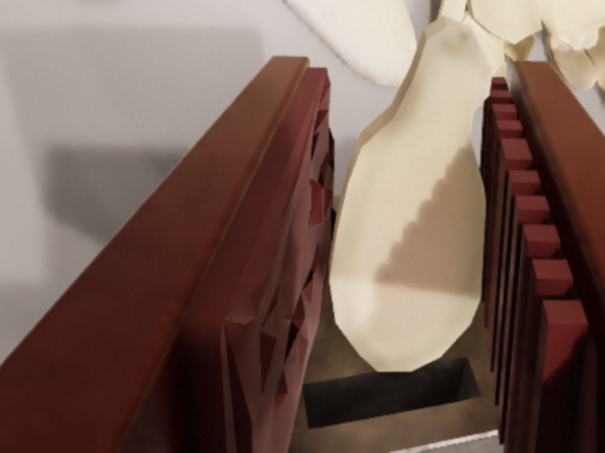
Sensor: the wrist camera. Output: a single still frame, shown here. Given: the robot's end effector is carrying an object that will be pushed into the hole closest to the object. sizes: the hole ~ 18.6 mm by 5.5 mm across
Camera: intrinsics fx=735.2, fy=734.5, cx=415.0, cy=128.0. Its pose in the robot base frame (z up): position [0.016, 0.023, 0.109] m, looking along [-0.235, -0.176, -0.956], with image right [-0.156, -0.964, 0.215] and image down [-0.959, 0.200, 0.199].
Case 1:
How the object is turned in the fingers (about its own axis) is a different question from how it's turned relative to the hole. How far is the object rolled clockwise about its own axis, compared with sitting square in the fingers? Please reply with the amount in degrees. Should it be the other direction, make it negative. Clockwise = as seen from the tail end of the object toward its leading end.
-14
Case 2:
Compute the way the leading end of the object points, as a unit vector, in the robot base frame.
[-0.95, 0.29, -0.08]
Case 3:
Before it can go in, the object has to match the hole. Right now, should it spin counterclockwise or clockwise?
counterclockwise
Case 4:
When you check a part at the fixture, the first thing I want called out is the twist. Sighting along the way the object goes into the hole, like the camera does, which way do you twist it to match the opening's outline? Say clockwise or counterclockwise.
counterclockwise
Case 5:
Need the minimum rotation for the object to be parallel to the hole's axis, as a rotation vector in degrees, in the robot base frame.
[-6, -17, 5]
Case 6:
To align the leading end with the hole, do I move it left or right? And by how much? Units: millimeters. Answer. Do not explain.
0.0 mm
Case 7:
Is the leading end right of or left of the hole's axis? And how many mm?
0.0 mm
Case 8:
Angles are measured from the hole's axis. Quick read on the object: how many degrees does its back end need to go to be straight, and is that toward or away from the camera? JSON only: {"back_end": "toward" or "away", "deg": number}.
{"back_end": "toward", "deg": 18}
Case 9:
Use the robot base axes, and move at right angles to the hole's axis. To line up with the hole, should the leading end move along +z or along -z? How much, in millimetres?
0.0 mm
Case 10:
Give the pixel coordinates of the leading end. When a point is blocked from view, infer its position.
[397, 364]
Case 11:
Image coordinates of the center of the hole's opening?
[392, 390]
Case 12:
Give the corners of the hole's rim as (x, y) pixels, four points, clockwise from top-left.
[299, 384], [466, 355], [484, 396], [308, 430]
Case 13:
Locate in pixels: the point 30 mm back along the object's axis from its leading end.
[443, 74]
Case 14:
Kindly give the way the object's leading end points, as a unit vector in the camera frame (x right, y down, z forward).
[-0.15, 0.96, 0.25]
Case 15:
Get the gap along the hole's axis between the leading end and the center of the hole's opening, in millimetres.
4.2 mm
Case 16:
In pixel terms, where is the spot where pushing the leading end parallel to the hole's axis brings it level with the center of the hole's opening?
[392, 390]
